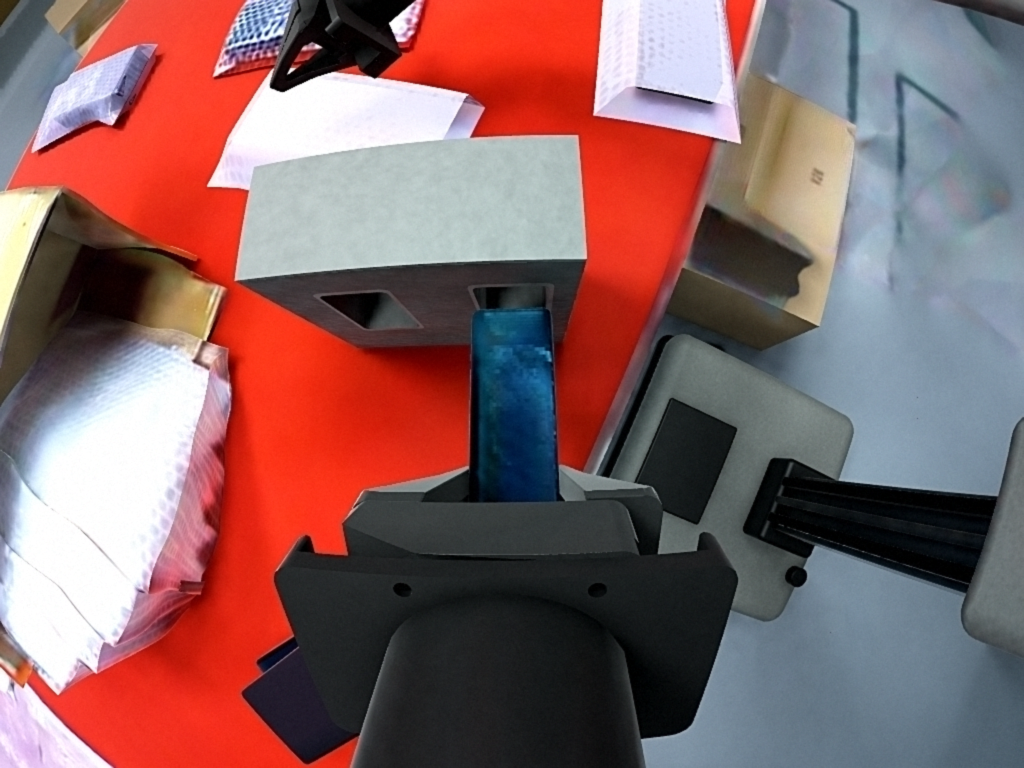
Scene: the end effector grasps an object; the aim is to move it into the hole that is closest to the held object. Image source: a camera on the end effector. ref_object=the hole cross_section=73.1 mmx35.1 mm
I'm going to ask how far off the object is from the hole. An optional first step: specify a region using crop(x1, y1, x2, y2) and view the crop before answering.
crop(360, 180, 720, 540)
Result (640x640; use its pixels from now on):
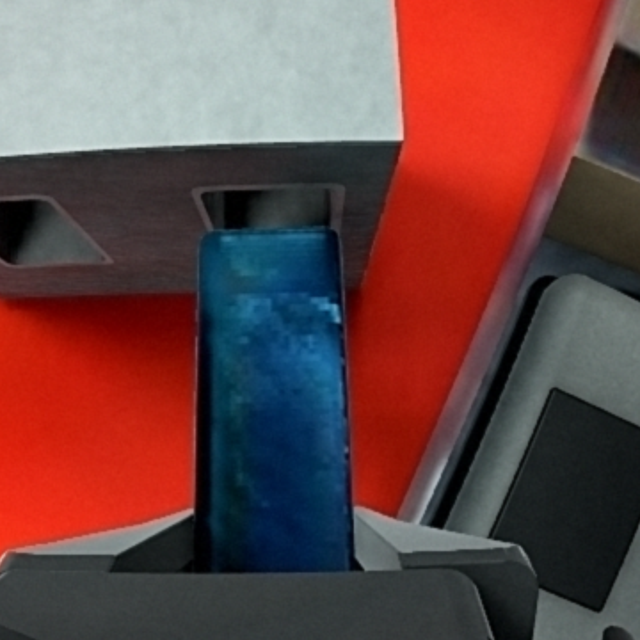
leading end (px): (274,288)
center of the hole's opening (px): (273,227)
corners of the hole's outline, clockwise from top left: (198,191), (337,188), (331,255), (225,257)
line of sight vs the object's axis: 64°
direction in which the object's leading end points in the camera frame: [-0.01, -0.93, 0.36]
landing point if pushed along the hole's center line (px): (274,215)
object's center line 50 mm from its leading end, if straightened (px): (277,473)

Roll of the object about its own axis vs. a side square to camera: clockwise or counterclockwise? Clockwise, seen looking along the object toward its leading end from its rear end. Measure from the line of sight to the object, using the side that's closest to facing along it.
counterclockwise

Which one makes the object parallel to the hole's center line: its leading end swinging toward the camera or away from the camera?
toward

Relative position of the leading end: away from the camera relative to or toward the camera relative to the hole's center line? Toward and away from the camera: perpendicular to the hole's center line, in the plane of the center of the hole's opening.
toward

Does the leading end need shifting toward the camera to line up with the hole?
no

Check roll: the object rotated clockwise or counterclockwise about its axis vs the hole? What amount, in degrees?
0°

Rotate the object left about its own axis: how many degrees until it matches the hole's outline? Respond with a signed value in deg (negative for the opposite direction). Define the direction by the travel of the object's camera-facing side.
0
